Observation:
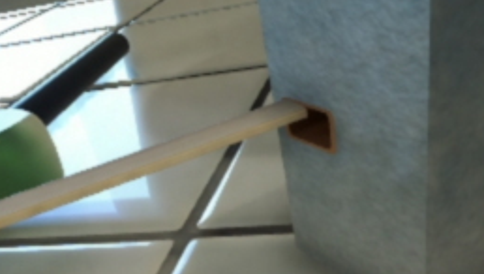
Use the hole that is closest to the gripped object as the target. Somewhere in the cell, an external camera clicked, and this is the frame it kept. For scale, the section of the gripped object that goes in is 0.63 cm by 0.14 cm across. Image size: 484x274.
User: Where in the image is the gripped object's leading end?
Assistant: (296, 107)
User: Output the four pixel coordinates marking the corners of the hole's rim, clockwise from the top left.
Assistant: (285, 100), (328, 114), (332, 150), (290, 134)
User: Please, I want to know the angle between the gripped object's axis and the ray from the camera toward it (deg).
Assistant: 68
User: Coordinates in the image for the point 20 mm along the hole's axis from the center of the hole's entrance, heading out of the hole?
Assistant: (189, 178)
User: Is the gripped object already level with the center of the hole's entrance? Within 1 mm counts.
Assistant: Yes
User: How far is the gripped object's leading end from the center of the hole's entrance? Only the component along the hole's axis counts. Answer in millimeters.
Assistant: 0 mm
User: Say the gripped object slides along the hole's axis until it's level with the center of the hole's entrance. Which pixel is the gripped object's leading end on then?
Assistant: (299, 106)
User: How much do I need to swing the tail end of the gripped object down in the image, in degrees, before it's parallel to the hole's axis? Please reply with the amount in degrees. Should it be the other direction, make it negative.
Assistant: +4
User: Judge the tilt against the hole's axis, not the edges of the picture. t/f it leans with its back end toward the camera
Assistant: false
